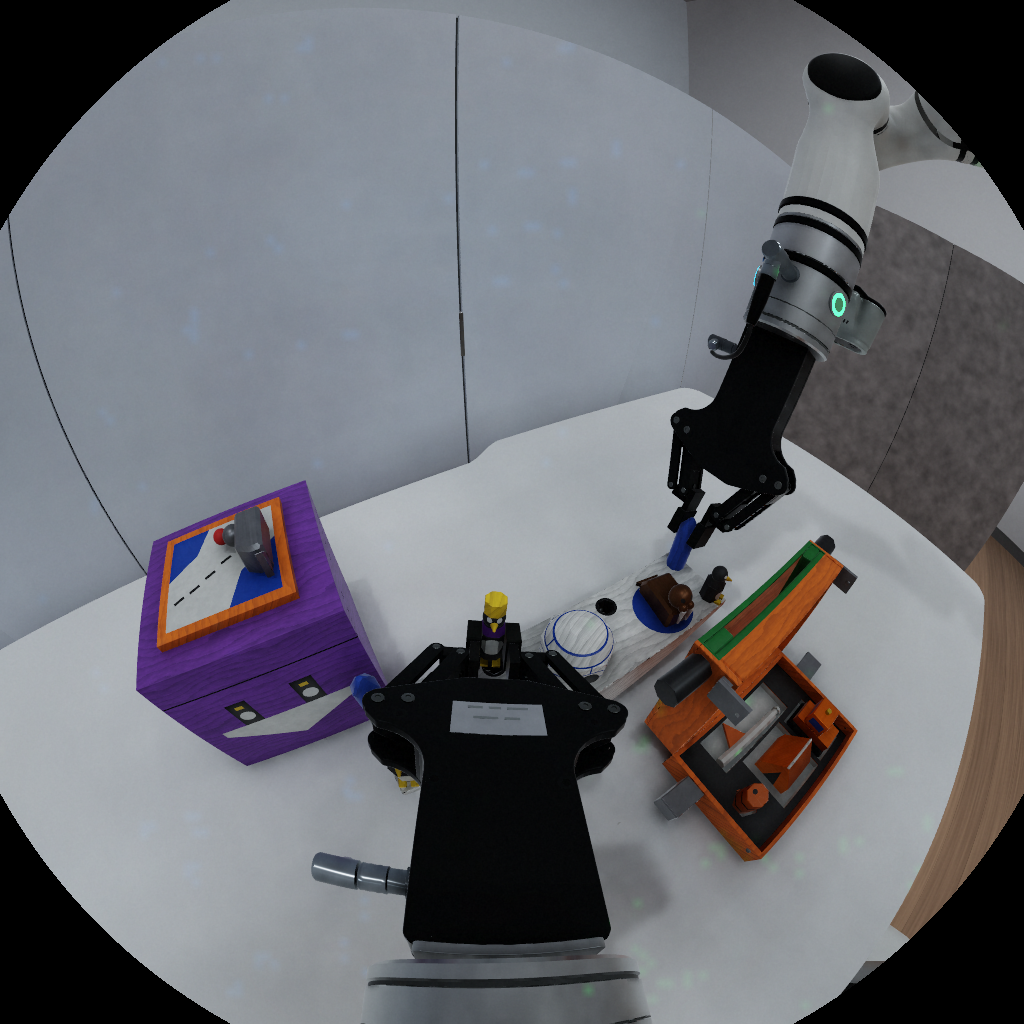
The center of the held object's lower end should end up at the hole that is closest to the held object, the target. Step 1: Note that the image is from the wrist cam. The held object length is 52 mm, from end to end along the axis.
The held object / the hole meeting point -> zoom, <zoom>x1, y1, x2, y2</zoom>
<zoom>440, 630, 540, 730</zoom>
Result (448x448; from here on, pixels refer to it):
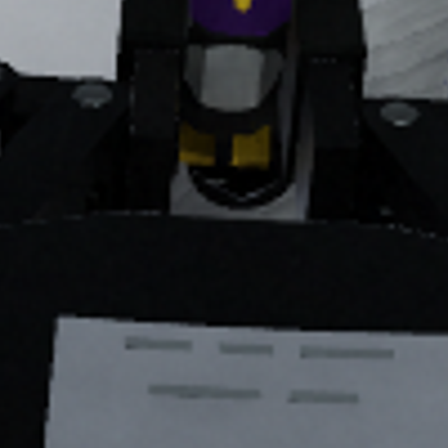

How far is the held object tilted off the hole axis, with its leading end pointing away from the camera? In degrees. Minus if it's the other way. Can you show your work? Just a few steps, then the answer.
Leading end at [215, 167]
30 mm back along its center line: [235, 3]
If it were straight, that would be at [203, 38]
The difference has a component of 36.1 px farther from the camera
At about 7.87 px/mm, that's 36.1 / 7.87 = 4.6 mm
Its tail end leans asin(4.6 / 30) = 9° that way, so its leading end points closer to the camera
Final answer: -9

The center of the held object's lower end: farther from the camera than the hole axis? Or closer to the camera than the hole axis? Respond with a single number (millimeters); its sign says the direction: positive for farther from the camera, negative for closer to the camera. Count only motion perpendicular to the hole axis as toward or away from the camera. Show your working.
Leading end at [215, 167], hole at [242, 160]
Gap along the axis ≈ 8.9 mm
Pushed straight in, it lands at [218, 200]
Its miss has a component of 37.6 px closer to the camera
Scale that way ≈ 7.05 px/mm
Offset = 37.6 / 7.05 = 5.3 mm
Final answer: -5.3
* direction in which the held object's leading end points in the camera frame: [-0.11, 0.85, 0.51]
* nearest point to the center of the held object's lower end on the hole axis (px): [240, 127]
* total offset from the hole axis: 6.3 mm
